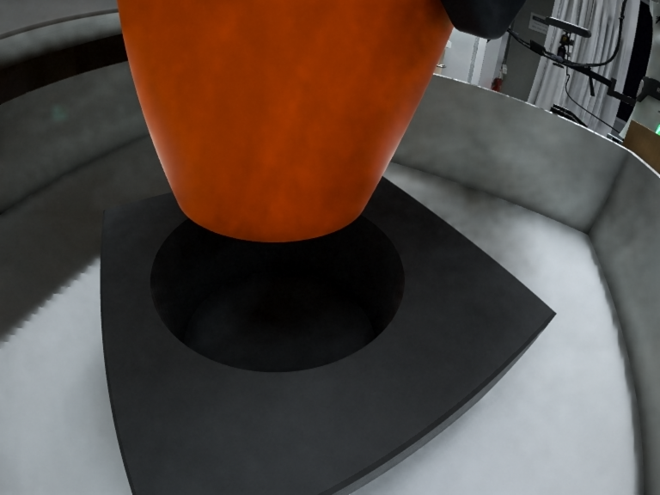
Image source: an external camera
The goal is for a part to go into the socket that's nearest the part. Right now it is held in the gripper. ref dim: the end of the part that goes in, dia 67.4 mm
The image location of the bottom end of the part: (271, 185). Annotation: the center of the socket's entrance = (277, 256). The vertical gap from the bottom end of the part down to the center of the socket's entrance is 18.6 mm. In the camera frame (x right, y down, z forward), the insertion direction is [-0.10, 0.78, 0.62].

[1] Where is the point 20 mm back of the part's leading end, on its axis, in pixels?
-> (276, 113)

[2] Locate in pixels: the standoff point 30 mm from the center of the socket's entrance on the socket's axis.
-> (277, 157)

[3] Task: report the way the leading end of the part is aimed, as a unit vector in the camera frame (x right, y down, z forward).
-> [-0.14, 0.77, 0.62]

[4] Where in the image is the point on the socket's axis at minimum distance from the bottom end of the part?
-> (276, 199)

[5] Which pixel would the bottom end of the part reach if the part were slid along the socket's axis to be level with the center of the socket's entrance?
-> (272, 240)

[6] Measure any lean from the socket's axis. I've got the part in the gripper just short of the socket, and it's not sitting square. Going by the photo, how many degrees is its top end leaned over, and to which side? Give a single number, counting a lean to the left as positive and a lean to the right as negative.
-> -2.3°

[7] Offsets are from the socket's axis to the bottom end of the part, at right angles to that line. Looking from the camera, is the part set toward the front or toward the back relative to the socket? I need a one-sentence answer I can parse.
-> It is set toward the back.

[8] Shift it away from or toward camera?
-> Toward

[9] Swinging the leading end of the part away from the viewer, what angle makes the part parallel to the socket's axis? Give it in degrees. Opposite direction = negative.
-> -0.6

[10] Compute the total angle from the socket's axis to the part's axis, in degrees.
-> 2.3

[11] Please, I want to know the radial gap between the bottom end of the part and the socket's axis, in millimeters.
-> 7.6
